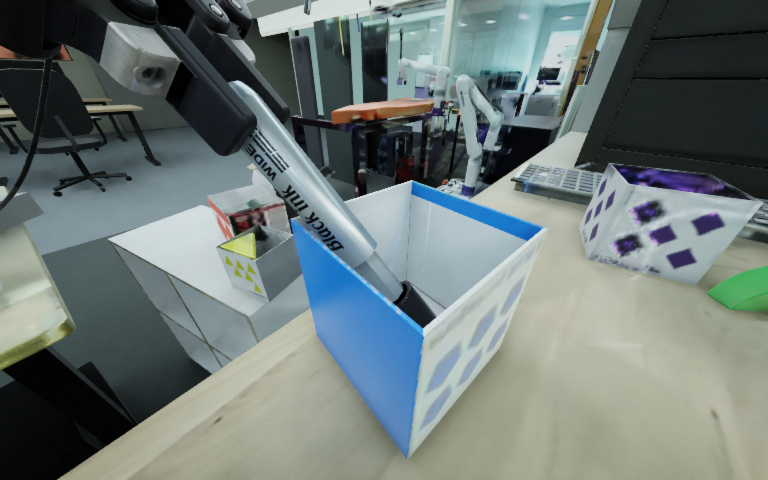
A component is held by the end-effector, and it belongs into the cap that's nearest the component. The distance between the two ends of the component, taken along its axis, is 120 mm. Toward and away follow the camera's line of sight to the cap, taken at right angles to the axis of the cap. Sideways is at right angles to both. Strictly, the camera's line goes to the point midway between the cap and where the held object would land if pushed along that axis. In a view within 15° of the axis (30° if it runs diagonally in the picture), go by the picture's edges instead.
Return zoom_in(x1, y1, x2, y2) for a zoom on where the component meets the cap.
zoom_in(310, 190, 450, 330)
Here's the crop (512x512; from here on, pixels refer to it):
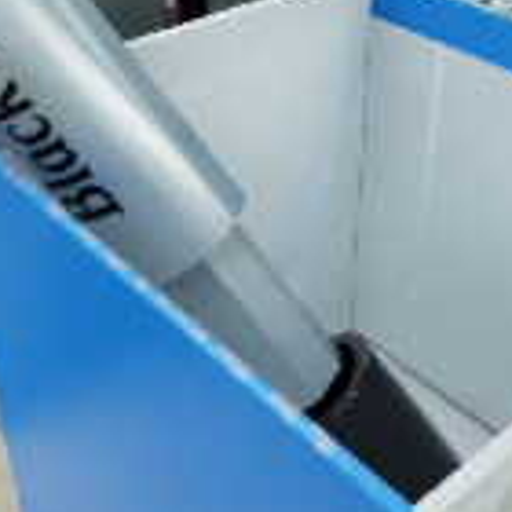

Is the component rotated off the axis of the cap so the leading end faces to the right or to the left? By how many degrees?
Left, 1°

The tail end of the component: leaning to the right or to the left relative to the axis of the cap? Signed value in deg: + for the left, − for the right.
-1

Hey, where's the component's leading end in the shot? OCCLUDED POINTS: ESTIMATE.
(298, 382)

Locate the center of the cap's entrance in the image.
(309, 385)

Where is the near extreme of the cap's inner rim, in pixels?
(330, 408)

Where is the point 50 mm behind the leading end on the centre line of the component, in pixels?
(88, 132)

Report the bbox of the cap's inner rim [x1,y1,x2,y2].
[264, 342, 356, 430]

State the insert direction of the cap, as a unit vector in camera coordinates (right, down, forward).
[0.60, 0.73, 0.32]

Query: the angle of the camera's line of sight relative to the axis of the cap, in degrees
60°

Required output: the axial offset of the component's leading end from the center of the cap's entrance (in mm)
2.5 mm

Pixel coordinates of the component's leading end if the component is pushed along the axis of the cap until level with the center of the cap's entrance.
(307, 392)

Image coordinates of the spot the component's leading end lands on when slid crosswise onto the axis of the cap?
(300, 375)

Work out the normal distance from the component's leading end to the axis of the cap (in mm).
1.5 mm
